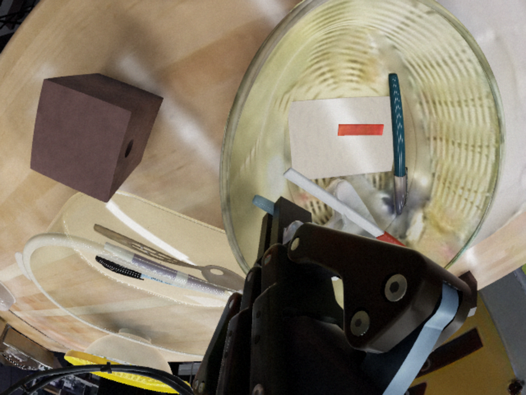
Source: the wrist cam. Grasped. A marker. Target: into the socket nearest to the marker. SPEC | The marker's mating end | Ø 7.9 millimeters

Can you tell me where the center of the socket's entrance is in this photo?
(129, 148)
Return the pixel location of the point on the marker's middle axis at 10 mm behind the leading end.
(268, 206)
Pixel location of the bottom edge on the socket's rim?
(125, 157)
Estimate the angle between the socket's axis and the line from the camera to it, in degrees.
77°
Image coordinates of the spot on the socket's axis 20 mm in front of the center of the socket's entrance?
(164, 162)
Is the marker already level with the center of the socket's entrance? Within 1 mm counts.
No
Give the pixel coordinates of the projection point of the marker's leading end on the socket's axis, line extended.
(254, 198)
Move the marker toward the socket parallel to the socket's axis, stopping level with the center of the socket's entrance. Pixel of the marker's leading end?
(130, 148)
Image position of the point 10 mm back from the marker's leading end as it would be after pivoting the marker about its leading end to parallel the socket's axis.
(269, 204)
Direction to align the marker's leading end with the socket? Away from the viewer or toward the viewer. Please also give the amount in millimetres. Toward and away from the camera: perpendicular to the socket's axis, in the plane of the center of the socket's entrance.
Hard to tell from this view: probably between 11.0 mm toward and 1.0 mm toward. A closer look or another angle would help.
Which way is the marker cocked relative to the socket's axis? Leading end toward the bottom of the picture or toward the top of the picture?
Up
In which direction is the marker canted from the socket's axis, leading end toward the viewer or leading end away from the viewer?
Away
